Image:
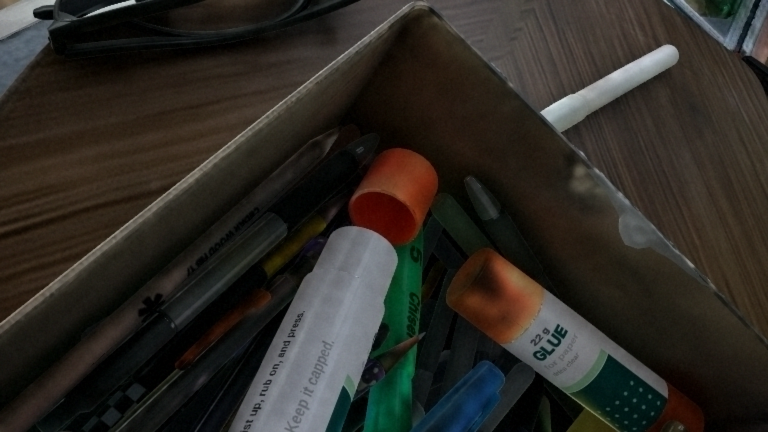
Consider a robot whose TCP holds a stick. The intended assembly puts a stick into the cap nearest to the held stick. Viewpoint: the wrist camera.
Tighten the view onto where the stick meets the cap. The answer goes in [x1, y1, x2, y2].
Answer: [200, 12, 620, 432]
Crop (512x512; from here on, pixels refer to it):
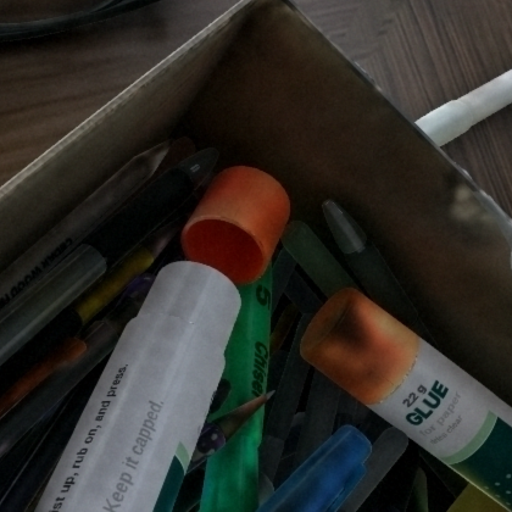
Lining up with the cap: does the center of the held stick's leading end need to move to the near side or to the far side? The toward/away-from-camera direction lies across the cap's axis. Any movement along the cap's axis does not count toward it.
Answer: Far side
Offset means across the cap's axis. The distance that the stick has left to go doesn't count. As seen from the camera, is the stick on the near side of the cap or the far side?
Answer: near
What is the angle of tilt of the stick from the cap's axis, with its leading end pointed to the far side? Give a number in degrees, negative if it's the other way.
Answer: -1
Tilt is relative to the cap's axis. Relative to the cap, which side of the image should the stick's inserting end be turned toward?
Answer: Right
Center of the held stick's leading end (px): (198, 293)
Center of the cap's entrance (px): (223, 251)
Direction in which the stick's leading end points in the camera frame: [0.29, -0.68, 0.67]
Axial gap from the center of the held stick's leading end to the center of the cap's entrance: 22.1 mm
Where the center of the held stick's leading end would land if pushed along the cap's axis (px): (226, 239)
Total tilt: 4°
